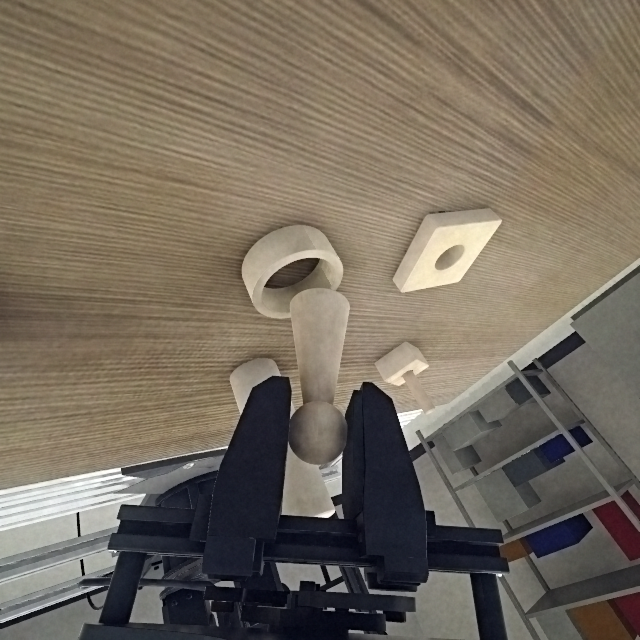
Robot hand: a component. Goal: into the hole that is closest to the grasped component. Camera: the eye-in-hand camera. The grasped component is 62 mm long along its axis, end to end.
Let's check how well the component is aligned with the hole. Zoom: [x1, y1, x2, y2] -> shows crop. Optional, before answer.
[180, 160, 500, 480]
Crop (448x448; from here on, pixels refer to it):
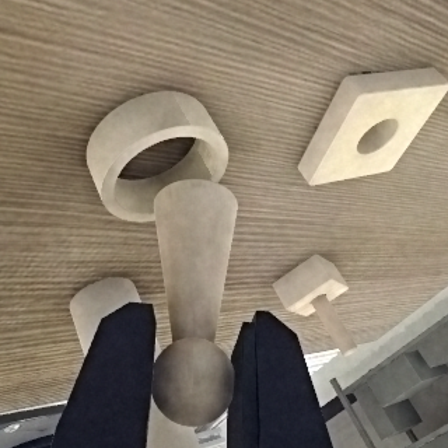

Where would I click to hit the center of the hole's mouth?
(167, 178)

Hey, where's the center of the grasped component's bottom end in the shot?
(195, 205)

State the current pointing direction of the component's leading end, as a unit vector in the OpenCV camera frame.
[0.01, -0.80, 0.60]

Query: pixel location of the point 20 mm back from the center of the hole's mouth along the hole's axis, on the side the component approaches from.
(193, 229)

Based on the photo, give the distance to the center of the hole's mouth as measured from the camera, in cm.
16.4 cm

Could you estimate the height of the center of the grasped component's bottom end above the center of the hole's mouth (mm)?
13.0 mm

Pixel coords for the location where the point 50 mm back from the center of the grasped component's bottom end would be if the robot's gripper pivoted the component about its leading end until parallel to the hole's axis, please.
(276, 359)

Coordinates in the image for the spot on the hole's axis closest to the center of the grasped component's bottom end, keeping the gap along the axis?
(183, 210)

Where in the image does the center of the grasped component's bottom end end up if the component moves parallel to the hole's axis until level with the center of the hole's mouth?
(178, 173)

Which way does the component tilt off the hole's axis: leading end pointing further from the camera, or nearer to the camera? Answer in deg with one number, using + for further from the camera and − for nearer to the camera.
+9

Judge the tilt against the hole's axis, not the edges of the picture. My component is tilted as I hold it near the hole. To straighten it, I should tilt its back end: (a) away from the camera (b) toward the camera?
a

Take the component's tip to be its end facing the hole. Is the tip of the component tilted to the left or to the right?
The tip is tilted to the right.

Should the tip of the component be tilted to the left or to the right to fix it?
The tip should be tilted to the left.
